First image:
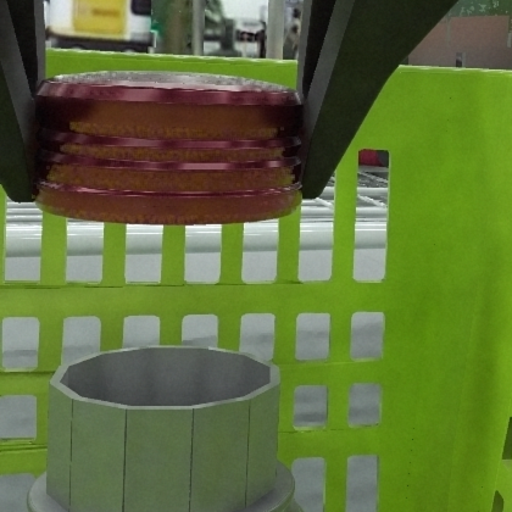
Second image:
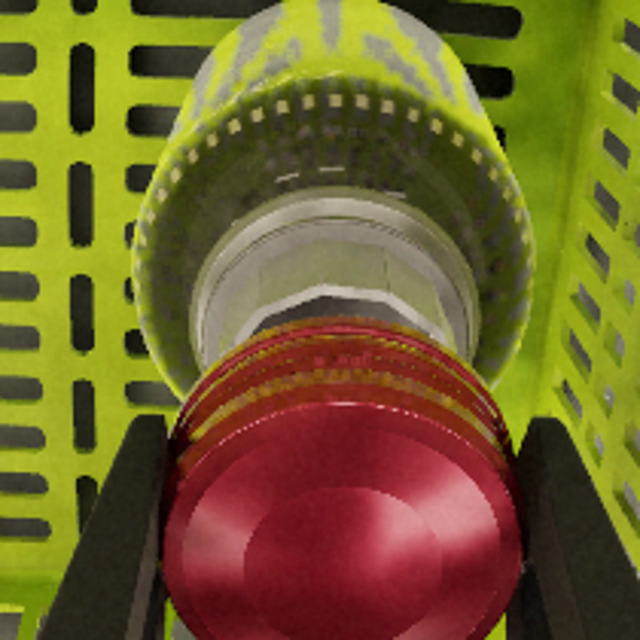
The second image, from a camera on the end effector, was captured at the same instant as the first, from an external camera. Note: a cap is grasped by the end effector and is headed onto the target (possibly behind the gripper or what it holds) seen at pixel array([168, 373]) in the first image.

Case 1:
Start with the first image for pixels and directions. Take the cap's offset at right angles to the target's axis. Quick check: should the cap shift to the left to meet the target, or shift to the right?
It should shift to the right.
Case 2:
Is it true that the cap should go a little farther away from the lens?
No
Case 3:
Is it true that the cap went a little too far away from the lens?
Yes
